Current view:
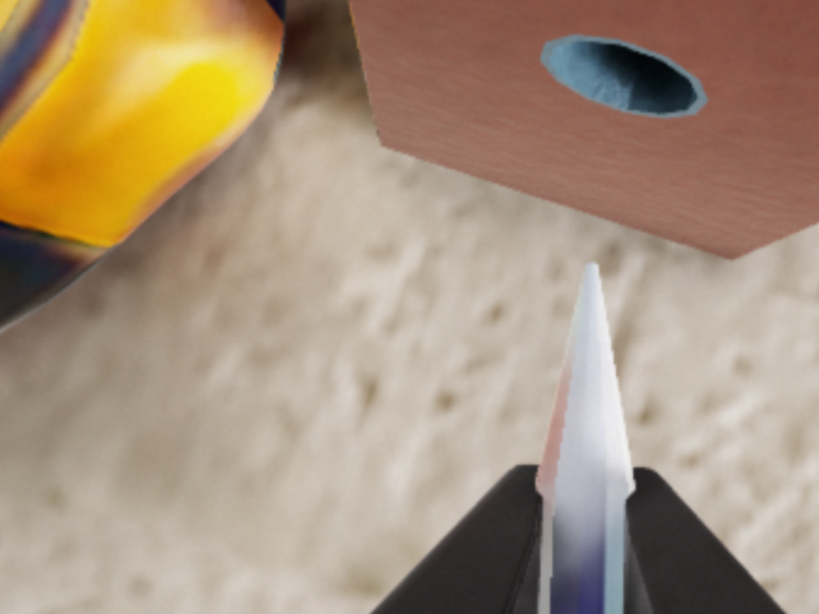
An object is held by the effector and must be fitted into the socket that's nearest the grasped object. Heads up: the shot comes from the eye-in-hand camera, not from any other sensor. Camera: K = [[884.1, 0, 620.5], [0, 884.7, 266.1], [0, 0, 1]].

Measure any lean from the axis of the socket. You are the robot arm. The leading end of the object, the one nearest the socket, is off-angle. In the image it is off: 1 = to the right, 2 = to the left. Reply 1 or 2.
2

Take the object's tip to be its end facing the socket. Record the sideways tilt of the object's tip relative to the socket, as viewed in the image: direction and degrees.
Left, 14°

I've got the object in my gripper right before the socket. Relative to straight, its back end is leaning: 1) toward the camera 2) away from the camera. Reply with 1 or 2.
1

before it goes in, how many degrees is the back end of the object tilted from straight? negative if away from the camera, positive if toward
+8°

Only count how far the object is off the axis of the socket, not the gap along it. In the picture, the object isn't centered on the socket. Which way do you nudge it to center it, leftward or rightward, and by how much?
Leftward, 1.8 mm

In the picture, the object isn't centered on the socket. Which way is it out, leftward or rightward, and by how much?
Rightward, 1.8 mm

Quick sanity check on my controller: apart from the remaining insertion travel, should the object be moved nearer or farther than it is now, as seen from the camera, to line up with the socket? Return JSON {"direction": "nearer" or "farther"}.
{"direction": "nearer"}

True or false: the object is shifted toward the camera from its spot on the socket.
False

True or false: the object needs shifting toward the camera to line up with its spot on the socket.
True
